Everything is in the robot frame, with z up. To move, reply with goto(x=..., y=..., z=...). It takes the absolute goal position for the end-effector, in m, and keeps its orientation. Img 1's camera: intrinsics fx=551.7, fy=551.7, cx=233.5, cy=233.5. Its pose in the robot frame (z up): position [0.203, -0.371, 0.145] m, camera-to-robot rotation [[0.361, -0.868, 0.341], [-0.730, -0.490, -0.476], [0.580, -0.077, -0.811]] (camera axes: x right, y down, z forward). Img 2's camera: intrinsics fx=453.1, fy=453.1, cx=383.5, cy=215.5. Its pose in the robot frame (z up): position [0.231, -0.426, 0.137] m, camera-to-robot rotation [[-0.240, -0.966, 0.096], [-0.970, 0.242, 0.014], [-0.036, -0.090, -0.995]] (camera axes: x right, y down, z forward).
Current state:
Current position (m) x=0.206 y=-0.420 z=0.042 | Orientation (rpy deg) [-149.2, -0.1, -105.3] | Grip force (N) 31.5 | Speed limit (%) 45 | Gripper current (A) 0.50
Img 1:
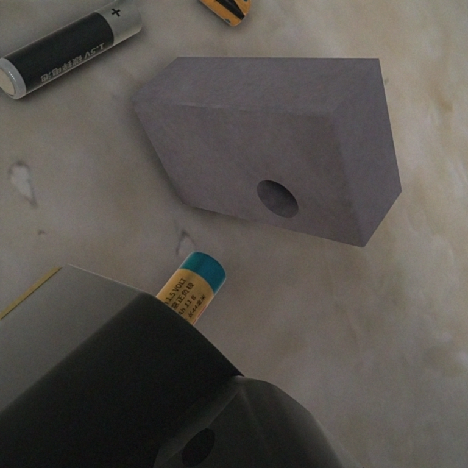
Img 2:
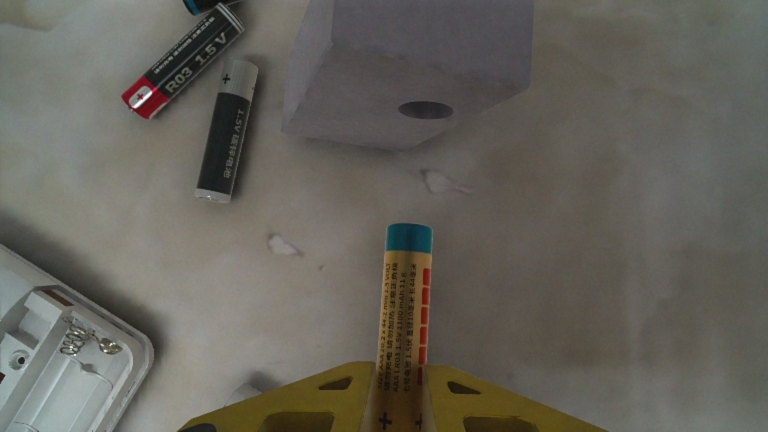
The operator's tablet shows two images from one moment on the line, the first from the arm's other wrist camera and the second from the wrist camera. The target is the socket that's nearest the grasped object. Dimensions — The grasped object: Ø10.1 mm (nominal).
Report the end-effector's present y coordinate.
-0.420
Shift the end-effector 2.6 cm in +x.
goto(x=0.232, y=-0.420, z=0.042)
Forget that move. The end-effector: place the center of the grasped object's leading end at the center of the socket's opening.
goto(x=0.229, y=-0.429, z=0.044)
